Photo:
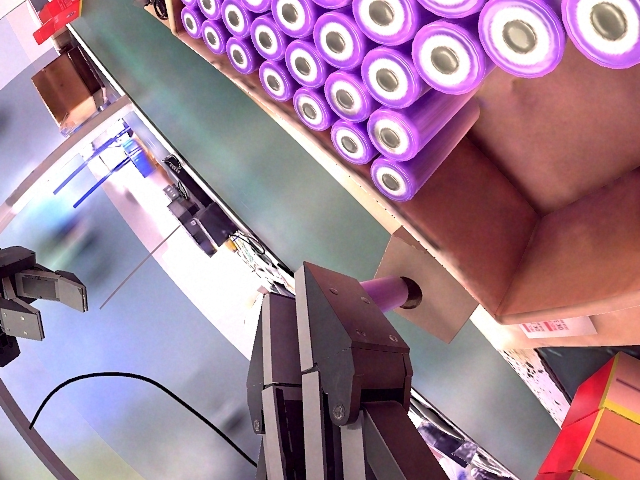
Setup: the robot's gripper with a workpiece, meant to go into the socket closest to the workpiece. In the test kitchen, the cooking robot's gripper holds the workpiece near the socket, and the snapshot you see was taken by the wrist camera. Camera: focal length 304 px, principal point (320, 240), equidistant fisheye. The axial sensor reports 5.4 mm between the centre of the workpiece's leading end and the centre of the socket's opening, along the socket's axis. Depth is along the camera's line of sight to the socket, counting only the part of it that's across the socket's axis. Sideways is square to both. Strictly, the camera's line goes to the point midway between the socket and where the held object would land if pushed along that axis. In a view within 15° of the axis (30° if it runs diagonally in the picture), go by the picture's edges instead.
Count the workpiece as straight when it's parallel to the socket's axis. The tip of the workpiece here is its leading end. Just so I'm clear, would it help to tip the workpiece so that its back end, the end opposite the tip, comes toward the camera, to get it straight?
No
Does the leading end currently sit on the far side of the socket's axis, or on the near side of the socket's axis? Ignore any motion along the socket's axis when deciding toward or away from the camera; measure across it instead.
near side
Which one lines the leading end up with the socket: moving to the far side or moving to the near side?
far side
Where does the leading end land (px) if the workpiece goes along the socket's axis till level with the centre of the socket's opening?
(398, 286)
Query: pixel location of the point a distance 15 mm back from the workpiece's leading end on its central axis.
(381, 295)
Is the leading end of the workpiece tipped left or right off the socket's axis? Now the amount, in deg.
right, 16°
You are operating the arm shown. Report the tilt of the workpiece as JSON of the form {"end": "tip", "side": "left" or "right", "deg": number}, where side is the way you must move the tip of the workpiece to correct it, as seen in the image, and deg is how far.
{"end": "tip", "side": "left", "deg": 16}
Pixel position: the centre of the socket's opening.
(404, 293)
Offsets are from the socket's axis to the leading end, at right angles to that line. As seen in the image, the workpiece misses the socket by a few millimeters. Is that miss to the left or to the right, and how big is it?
To the left, 5.3 mm
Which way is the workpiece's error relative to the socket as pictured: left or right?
Left
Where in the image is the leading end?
(394, 291)
